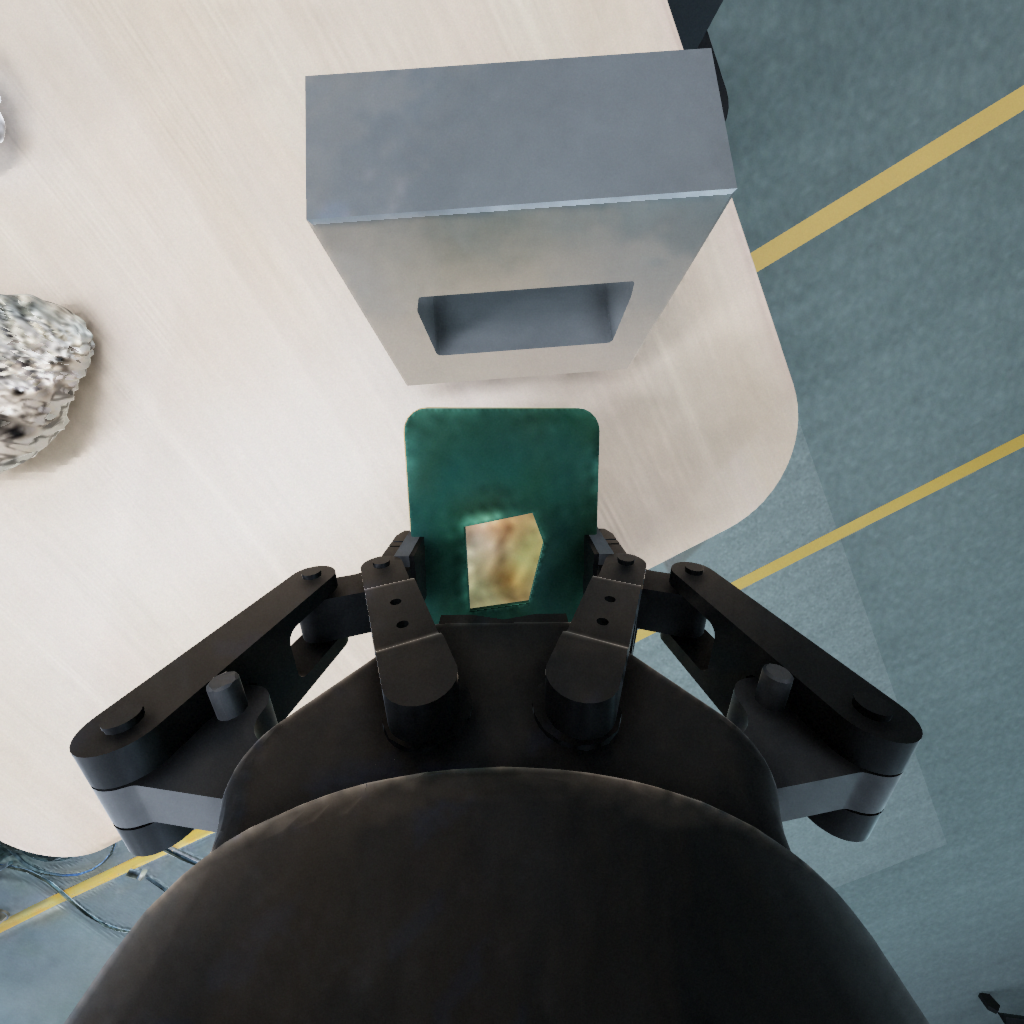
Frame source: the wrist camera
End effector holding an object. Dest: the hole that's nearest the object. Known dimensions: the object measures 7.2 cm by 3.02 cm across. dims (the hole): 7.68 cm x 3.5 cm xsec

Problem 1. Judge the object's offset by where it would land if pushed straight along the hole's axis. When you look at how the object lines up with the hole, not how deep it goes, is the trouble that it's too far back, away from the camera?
Yes
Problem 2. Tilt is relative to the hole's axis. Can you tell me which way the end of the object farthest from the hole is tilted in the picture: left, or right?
Left
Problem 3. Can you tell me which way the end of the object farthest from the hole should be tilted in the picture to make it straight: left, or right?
Right
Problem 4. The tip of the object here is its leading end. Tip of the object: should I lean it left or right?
Left.
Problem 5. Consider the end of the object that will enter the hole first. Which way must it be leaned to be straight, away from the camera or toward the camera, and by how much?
Away from the camera, 16°
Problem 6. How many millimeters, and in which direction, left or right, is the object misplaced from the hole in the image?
11.8 mm, left
